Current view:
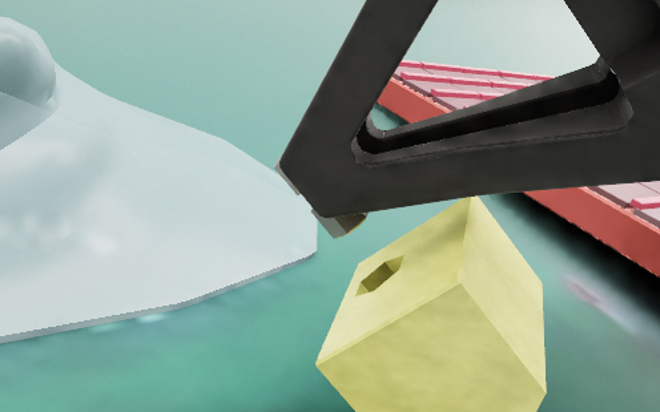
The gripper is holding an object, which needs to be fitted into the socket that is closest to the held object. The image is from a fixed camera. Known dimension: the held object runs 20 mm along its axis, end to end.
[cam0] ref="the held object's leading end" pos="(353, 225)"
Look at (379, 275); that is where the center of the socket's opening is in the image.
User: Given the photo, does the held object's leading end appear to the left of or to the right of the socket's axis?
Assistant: right
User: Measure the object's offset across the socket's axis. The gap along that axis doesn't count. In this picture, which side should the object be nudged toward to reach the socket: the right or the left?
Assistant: It should be nudged toward the left.
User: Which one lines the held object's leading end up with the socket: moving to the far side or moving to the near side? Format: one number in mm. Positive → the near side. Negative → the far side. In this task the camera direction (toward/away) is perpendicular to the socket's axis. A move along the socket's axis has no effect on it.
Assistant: 1.4
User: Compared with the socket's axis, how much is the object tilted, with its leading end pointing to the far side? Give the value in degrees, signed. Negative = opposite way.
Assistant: 0
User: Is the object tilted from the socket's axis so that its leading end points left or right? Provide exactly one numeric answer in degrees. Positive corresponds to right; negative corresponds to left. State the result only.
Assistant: 1
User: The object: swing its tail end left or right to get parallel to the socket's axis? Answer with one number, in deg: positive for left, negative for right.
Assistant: -1
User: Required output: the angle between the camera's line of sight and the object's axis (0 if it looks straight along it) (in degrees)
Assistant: 78°
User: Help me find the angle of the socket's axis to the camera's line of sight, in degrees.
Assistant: 74°
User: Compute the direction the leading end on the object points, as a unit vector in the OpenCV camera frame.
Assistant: [0.61, 0.75, 0.25]
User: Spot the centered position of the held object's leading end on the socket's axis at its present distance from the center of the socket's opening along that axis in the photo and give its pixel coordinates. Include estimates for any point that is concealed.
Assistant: (345, 233)
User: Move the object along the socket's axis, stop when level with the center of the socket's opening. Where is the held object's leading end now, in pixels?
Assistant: (387, 267)
